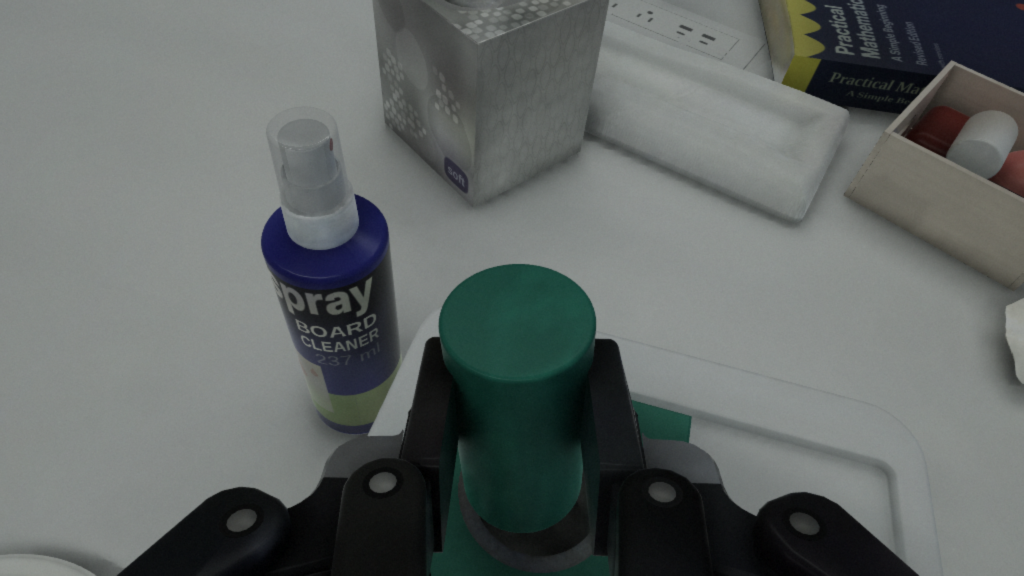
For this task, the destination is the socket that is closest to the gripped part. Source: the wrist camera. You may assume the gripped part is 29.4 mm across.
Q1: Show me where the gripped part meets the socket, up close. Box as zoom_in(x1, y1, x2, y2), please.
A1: zoom_in(360, 206, 730, 576)
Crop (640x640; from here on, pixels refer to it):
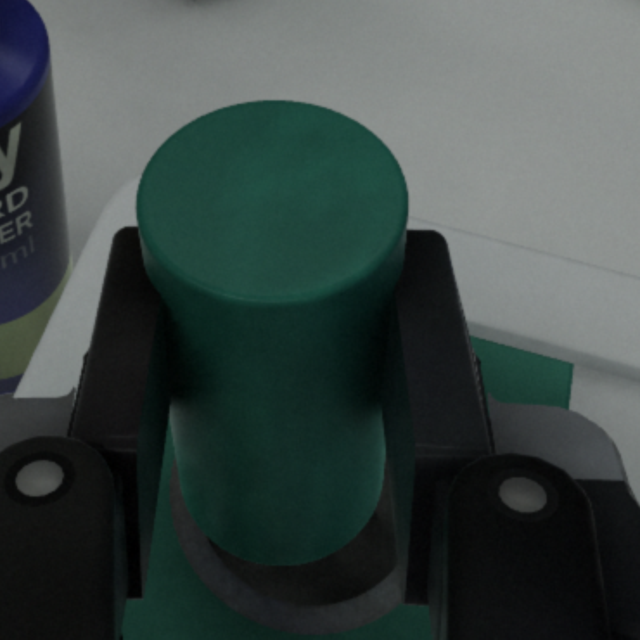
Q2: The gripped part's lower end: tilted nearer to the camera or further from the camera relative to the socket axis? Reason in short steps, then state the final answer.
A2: If it were straight, the gripped part would be seen about 23° from end-on
It's seen about 28° from end-on
Its upper end leans 28 - 23 = 5° further from the camera, so its lower end points nearer to the camera
Answer: nearer
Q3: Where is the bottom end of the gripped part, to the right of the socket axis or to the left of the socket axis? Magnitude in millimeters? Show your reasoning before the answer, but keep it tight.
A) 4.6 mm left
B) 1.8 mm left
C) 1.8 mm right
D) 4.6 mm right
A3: Lower end at [281, 468], socket at [307, 489]
Gap along the axis ≈ 13.9 mm
Pushed straight in, it lands at [273, 503]
Its miss has a component of 29.7 px to the left
Scale that way ≈ 6.51 px/mm
Offset = 29.7 / 6.51 = 4.6 mm
Answer: A
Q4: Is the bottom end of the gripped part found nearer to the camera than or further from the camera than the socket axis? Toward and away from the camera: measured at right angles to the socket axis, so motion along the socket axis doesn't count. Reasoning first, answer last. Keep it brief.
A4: Lower end at [281, 468], socket at [307, 489]
Gap along the axis ≈ 13.9 mm
Pushed straight in, it lands at [273, 503]
Its miss has a component of 23.1 px nearer to the camera
Scale that way ≈ 6.28 px/mm
Offset = 23.1 / 6.28 = 3.7 mm
Answer: nearer
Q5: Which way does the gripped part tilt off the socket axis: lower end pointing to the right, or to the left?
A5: right
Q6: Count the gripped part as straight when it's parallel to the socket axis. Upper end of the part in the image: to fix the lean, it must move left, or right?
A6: right
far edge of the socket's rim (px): [331, 390]
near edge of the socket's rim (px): [281, 601]
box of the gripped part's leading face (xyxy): [180, 381, 383, 568]
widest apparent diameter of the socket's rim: 227 px
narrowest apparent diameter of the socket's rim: 214 px
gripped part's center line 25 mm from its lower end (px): [278, 372]
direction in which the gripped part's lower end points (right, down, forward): [0.03, 0.70, 0.71]
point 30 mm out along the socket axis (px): [330, 405]
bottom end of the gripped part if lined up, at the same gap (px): [317, 453]
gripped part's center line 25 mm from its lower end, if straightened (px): [297, 392]
